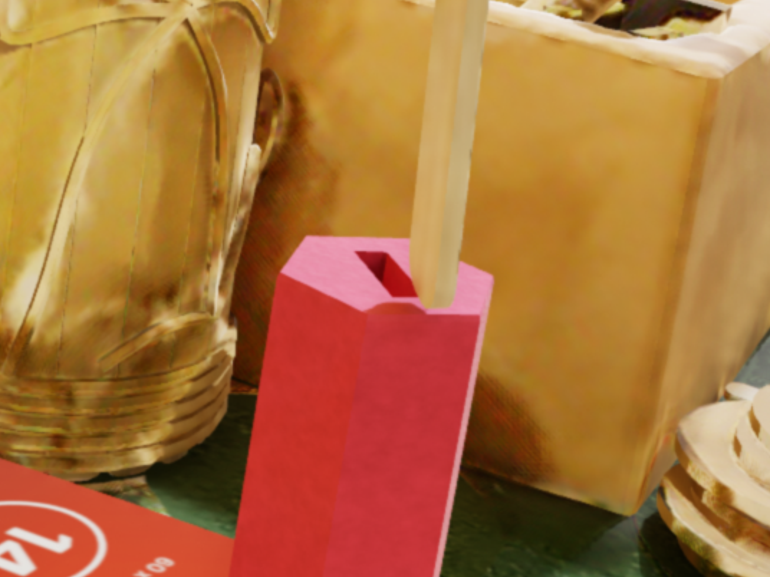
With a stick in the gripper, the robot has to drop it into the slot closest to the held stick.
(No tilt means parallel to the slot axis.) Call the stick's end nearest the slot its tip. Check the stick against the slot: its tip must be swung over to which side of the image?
Left
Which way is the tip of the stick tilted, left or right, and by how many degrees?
Right, 3.6 degrees
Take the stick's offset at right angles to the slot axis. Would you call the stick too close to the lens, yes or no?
Yes
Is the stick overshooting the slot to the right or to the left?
right
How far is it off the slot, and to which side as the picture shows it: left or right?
4 mm to the right
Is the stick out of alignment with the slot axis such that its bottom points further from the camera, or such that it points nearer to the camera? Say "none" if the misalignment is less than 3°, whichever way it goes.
further
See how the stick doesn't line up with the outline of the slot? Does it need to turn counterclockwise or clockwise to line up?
counterclockwise
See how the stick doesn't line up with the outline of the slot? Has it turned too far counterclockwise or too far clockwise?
clockwise
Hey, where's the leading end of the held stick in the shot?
(429, 297)
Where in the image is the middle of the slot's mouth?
(389, 273)
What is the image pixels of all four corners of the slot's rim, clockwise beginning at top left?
(353, 251), (386, 251), (427, 297), (392, 297)
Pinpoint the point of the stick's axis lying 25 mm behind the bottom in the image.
(457, 38)
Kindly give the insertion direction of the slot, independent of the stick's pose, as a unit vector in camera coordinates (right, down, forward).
[-0.17, 0.97, 0.17]
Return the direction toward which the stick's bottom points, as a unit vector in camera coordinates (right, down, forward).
[-0.11, 0.96, 0.25]
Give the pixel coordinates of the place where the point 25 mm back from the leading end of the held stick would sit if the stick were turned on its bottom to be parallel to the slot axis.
(475, 35)
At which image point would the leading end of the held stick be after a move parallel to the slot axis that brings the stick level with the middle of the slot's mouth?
(425, 315)
